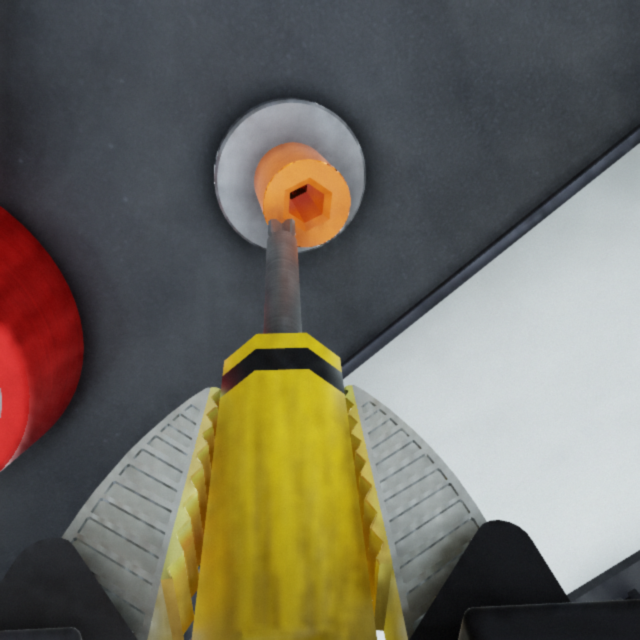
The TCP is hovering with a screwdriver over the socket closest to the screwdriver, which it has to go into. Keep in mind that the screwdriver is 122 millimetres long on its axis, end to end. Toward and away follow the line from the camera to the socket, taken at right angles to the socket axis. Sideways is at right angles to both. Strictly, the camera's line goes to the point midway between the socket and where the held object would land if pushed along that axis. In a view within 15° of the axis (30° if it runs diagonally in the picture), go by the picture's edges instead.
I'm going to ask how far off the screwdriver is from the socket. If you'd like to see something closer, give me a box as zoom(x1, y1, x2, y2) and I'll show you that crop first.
zoom(150, 100, 340, 290)
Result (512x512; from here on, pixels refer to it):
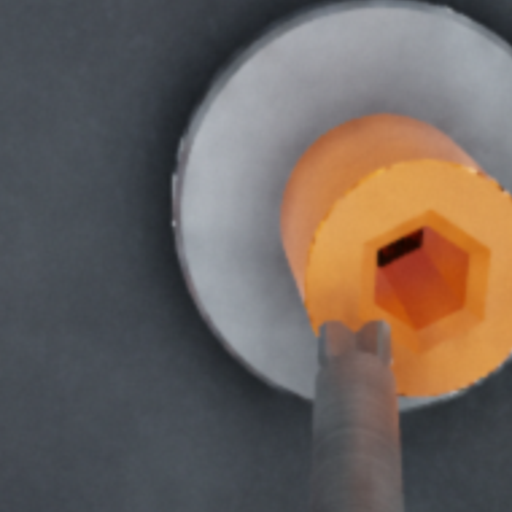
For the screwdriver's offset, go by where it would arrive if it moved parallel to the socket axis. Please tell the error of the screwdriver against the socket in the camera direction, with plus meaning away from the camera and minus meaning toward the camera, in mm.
+1 mm
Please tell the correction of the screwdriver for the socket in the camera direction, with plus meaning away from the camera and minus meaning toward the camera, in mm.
-1 mm
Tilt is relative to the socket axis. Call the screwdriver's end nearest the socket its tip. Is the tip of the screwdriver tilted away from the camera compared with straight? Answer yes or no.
no
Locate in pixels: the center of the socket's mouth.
(424, 283)
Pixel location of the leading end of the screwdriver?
(355, 343)
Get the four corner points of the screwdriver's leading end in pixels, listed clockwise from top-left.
(321, 314), (387, 313), (388, 371), (323, 372)
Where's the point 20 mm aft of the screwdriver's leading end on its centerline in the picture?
(356, 437)
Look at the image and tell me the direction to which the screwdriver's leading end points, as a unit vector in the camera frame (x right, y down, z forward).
[-0.06, -0.62, 0.78]
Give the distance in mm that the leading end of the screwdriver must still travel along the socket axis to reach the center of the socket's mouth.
4 mm
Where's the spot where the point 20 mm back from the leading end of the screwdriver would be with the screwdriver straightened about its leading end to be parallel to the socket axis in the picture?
(381, 402)
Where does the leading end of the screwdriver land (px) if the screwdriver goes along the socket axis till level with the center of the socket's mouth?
(350, 332)
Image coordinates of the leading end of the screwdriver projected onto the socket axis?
(431, 293)
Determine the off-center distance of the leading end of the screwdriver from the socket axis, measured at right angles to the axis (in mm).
10
